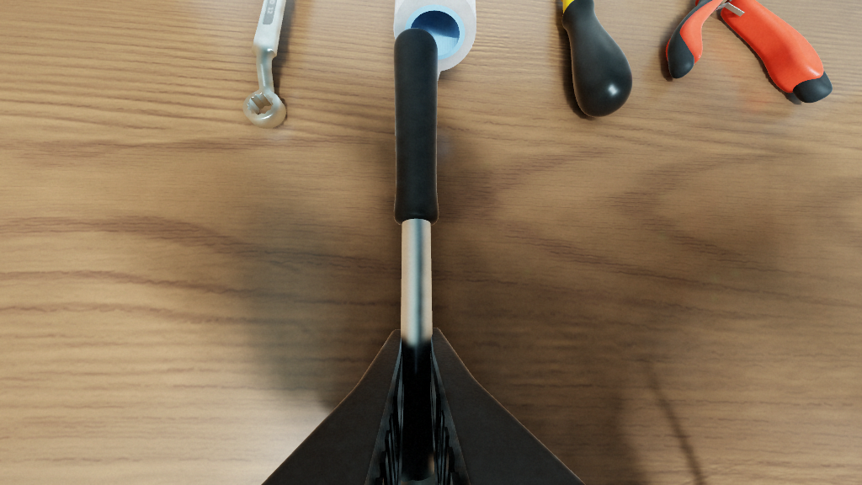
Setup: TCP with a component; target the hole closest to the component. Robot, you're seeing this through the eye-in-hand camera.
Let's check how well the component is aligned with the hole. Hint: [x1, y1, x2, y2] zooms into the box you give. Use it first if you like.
[280, 0, 510, 230]
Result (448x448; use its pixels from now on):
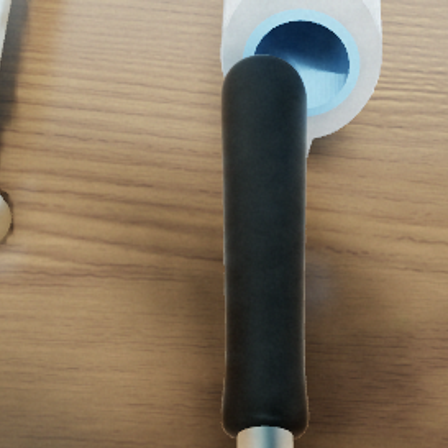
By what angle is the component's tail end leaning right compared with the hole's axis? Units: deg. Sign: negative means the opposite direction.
1
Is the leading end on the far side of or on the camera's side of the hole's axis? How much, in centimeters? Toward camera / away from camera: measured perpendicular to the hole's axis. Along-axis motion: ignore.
0.33 cm to the far side
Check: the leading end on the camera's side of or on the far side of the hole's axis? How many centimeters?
0.33 cm to the far side
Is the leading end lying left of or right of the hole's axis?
Left
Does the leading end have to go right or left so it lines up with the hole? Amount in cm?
0.82 cm right
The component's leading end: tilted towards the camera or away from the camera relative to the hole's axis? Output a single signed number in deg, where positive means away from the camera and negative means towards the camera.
-1
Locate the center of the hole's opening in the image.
(301, 68)
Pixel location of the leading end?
(264, 83)
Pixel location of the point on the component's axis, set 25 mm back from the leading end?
(264, 174)
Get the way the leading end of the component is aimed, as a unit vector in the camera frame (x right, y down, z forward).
[-0.01, -0.97, 0.24]
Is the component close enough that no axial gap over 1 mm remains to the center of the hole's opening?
Yes
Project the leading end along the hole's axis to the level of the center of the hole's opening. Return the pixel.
(264, 81)
